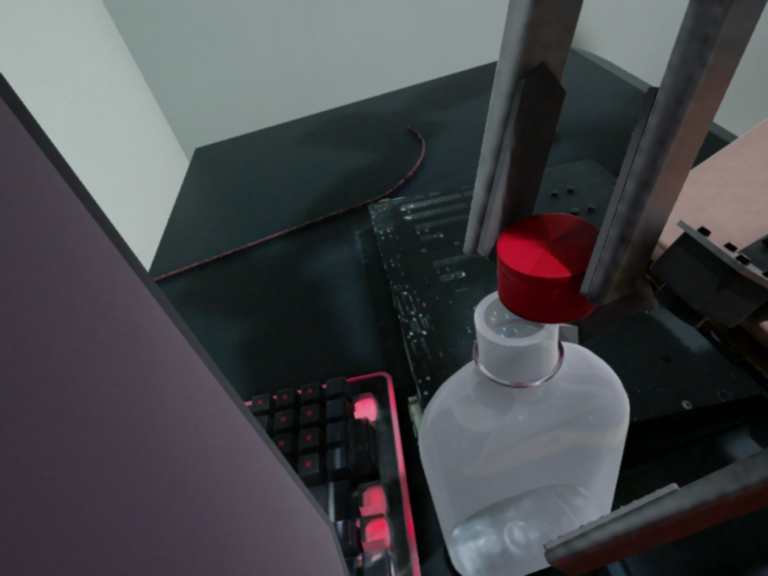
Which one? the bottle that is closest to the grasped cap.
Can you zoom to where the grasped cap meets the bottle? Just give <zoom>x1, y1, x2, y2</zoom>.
<zoom>420, 190, 670, 440</zoom>
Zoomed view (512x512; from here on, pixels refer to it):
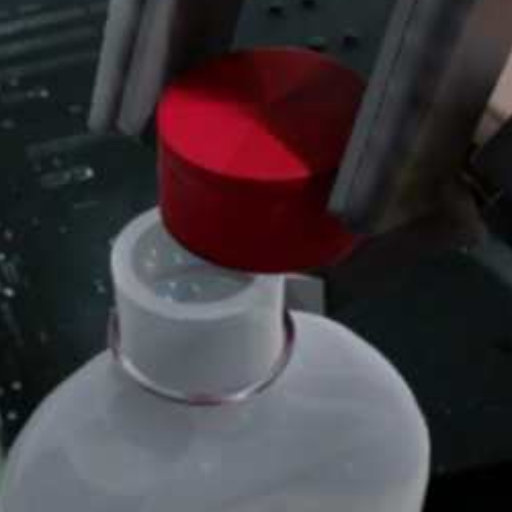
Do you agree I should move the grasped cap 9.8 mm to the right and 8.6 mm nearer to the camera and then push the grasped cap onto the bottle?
Not yet. That move goes the wrong way. Shift the grasped cap 9.8 mm to the left and 8.6 mm nearer to the camera. Then slide it straight on.
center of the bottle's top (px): (195, 256)
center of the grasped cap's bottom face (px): (262, 199)
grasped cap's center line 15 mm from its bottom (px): (265, 122)
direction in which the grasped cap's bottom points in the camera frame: [0.21, 0.73, 0.66]
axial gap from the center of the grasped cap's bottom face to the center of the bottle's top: 3.3 mm
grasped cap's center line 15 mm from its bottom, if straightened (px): (263, 121)
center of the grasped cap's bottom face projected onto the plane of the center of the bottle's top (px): (262, 215)
